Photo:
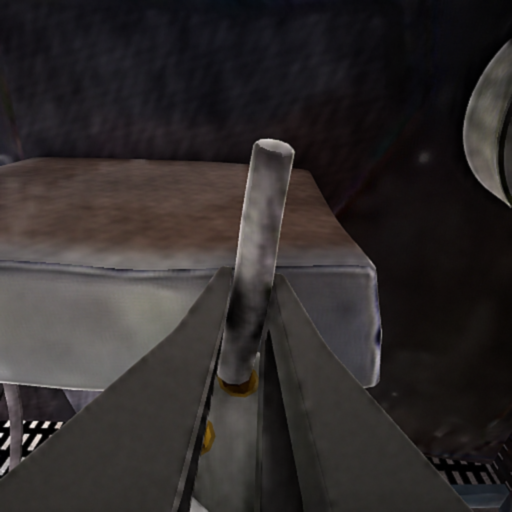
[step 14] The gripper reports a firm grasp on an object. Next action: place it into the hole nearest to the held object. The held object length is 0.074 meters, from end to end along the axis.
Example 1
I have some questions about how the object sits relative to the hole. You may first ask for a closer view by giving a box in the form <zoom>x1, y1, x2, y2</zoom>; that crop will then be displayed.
<zoom>90, 250, 280, 440</zoom>
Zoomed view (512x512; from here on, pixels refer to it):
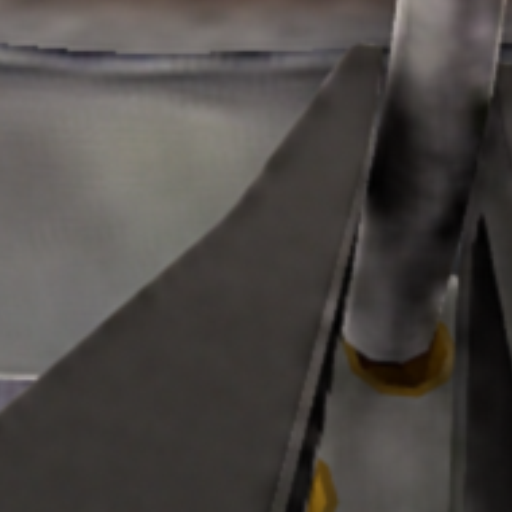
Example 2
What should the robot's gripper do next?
Shift the object 2 mm right and 8 mm away from the camera. Then slide it straight in.
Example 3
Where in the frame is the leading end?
[387, 324]
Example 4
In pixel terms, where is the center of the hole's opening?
[400, 347]
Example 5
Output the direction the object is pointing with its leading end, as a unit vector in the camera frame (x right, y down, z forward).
[-0.16, 0.79, 0.60]
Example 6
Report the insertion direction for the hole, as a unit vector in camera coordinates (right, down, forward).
[-0.17, 0.78, 0.60]
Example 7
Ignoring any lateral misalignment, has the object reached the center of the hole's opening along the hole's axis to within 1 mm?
no
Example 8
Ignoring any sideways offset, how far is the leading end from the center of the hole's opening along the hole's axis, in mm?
15 mm
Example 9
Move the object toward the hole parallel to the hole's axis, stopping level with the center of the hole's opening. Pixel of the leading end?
[371, 395]
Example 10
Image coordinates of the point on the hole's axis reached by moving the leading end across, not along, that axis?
[417, 276]
